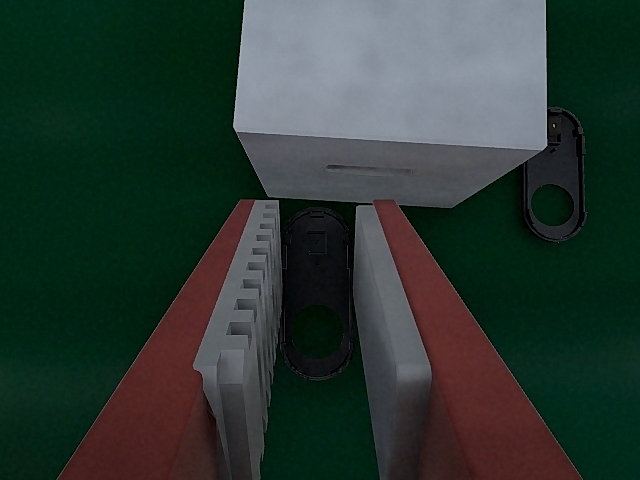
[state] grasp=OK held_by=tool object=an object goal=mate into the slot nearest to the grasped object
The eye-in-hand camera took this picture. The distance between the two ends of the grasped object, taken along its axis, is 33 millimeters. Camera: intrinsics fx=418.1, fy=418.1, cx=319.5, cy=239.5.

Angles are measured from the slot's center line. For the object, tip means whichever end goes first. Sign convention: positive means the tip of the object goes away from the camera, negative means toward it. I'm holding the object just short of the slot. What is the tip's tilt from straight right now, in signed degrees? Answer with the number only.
-1.6
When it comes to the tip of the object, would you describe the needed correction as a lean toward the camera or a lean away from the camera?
Away
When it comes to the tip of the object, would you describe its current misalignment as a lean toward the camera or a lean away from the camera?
Toward
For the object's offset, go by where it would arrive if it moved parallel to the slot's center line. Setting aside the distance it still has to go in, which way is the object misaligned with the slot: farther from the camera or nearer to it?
Farther
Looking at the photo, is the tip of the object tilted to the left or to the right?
To the left.
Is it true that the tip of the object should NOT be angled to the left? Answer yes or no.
yes
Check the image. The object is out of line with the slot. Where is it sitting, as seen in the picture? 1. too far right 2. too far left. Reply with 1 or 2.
2
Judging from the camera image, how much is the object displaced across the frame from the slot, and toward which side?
9 mm toward the left
